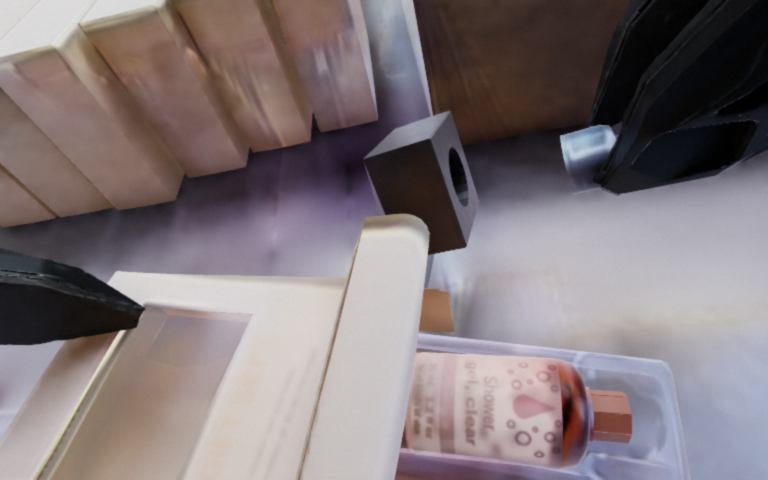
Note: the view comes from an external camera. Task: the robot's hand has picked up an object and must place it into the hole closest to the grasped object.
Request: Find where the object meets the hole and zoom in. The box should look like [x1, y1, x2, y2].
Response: [360, 60, 630, 330]
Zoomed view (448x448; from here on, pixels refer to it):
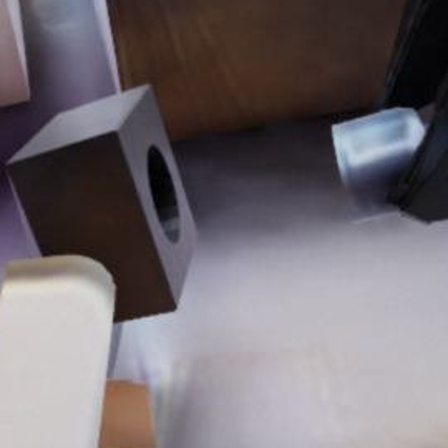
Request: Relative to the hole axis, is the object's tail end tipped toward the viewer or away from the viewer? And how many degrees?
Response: toward, 1 deg
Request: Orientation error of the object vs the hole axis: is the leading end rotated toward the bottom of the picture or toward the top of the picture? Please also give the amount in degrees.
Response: 0 deg
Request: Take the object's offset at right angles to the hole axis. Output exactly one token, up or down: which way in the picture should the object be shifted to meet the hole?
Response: up
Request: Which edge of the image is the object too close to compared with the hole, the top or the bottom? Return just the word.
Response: bottom
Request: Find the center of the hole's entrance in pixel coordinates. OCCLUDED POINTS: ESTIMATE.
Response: (164, 194)
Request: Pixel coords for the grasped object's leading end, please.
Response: (342, 174)
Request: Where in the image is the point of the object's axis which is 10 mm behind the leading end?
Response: (405, 158)
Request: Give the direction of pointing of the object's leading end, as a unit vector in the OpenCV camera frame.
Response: [-0.88, 0.20, 0.43]
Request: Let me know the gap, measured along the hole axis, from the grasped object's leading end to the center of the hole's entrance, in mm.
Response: 30.5 mm
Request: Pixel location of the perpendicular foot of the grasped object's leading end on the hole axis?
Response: (336, 148)
